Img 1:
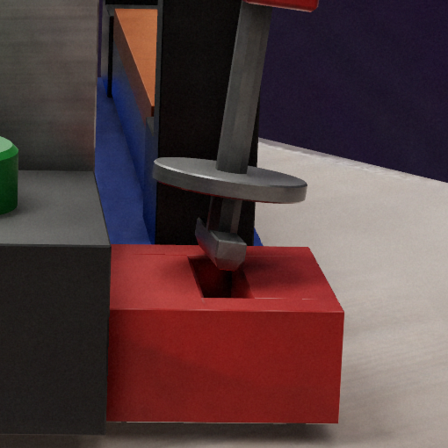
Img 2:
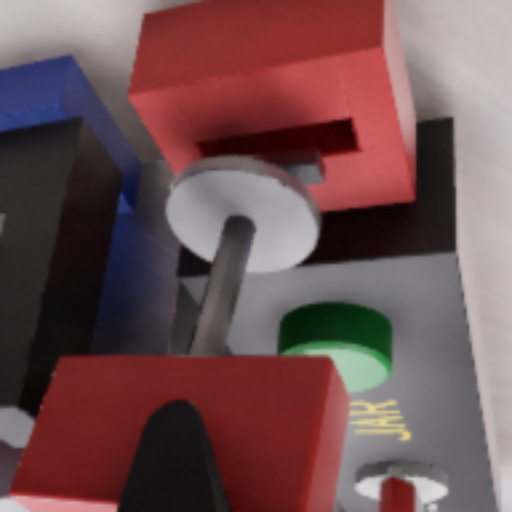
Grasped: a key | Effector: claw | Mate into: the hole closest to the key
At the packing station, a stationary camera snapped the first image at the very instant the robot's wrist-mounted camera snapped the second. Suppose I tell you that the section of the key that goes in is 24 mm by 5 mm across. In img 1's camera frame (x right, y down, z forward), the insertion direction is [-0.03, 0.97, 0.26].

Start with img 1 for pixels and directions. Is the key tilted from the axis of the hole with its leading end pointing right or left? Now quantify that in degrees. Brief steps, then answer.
Leading end at [217, 258]
30 mm back along its center line: [244, 82]
If it were straight, that would be at [224, 82]
The difference has a component of 20.4 px right
At about 6.05 px/mm, that's 20.4 / 6.05 = 3.4 mm
Its back end leans asin(3.4 / 30) = 7° that way, so its leading end points left
Answer: left, 7°

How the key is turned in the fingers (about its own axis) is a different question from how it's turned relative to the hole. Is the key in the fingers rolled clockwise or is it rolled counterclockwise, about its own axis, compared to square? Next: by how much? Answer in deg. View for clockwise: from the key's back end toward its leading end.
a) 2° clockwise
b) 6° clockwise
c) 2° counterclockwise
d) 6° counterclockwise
b

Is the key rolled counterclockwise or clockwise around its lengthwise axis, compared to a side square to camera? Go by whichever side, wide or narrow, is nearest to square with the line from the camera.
counterclockwise

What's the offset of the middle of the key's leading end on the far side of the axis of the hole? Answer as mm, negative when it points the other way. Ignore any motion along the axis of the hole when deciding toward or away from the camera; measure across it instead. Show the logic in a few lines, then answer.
Img 1: leading end at [217, 258], hole at [219, 275]
Img 2: leading end at [258, 160], hole at [277, 147]
Let g be the gap along the axis, d the offset away from img 1's camera, and s the offset to the right in img 1
s ≈ -0.5 mm
In img 1 it looks 2.8 mm out along the axis: 0.97 g + 0.25 d = 2.8
In img 2 it looks -3.1 mm across the axis (right is positive): -0.98 d - 0.22 s = -3.1
Solving: g = 2.0 mm, d = 3.3 mm
Answer: +3.3

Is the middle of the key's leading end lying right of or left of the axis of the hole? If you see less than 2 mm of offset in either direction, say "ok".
ok

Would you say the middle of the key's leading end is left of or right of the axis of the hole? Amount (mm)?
left, 0.5 mm

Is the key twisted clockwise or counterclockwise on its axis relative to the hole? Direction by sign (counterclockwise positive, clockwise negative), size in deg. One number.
+2

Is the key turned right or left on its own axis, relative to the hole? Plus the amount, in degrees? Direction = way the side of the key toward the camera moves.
right, 2°

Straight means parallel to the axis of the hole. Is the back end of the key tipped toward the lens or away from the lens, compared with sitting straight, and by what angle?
Away from the lens, 6°
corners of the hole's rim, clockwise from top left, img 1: [189, 255], [234, 256], [251, 297], [204, 297]
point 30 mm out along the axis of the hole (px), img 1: [227, 99]
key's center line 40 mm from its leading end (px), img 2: [205, 351]
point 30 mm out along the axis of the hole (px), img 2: [263, 296]
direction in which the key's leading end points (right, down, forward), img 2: [0.24, -0.84, 0.49]
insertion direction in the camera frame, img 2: [0.12, -0.90, 0.42]
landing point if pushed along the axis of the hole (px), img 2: [259, 150]
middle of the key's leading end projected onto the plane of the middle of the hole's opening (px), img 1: [216, 270]
